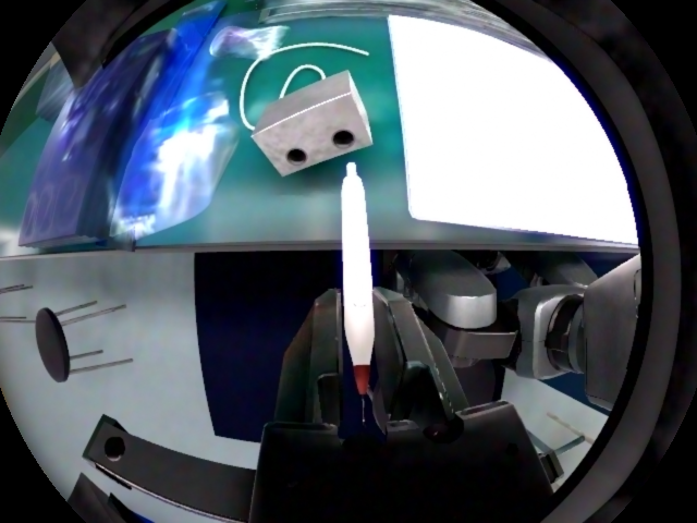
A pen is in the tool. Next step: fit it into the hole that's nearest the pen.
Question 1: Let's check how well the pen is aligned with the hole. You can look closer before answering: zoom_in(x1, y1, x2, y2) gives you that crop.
zoom_in(280, 110, 400, 230)
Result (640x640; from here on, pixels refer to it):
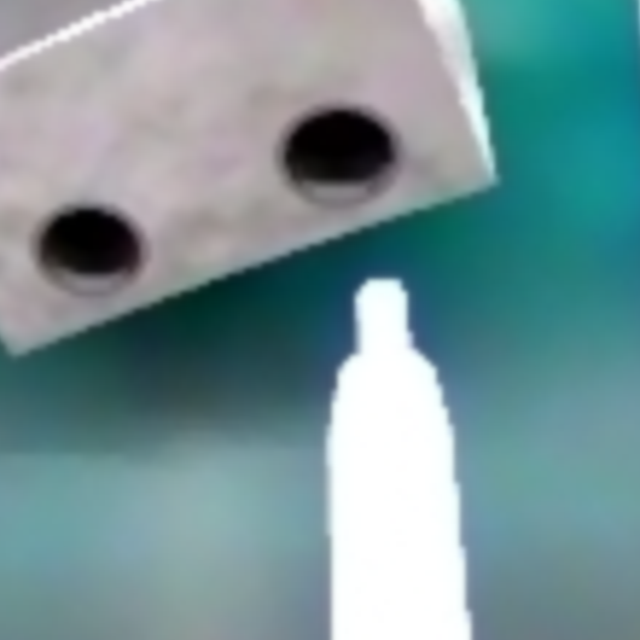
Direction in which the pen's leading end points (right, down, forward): [-0.03, -0.88, 0.48]
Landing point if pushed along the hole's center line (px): (372, 158)
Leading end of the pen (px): (381, 296)

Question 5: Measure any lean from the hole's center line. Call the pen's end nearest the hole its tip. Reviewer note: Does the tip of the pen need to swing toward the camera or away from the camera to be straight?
The tip needs to swing 2° away from the camera.

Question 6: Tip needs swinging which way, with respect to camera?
Away from the camera.
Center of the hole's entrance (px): (339, 156)

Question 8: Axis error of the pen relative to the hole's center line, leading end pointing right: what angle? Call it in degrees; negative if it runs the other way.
0
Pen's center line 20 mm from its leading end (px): (388, 424)
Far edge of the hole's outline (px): (342, 200)
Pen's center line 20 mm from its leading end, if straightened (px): (389, 418)
